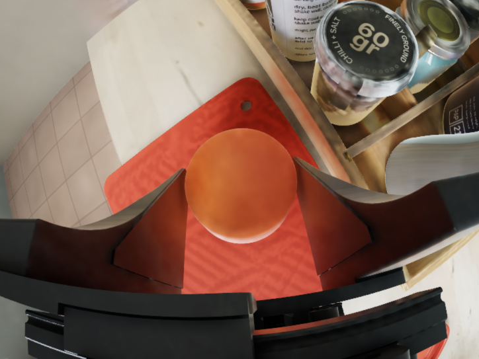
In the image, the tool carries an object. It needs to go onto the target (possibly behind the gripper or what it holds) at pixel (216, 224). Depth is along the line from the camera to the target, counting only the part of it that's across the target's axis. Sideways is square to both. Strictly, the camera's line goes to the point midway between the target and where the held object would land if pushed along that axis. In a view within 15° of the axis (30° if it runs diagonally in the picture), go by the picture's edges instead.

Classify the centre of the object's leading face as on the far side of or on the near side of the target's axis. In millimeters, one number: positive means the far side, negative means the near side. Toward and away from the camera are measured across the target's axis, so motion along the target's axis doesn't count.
-32

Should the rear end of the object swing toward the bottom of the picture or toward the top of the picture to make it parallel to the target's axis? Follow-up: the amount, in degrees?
down, 9 deg

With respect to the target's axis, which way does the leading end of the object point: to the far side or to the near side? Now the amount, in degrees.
far side, 11 deg

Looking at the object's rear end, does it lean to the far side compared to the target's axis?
no
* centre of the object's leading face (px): (241, 193)
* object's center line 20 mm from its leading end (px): (239, 187)
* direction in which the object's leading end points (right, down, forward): [0.06, 0.28, 0.96]
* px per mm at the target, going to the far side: 1.2
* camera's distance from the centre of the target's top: 20.1 cm
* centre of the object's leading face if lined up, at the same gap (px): (211, 227)
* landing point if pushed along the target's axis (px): (245, 192)
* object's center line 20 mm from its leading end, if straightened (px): (235, 193)
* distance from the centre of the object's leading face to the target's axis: 36 mm
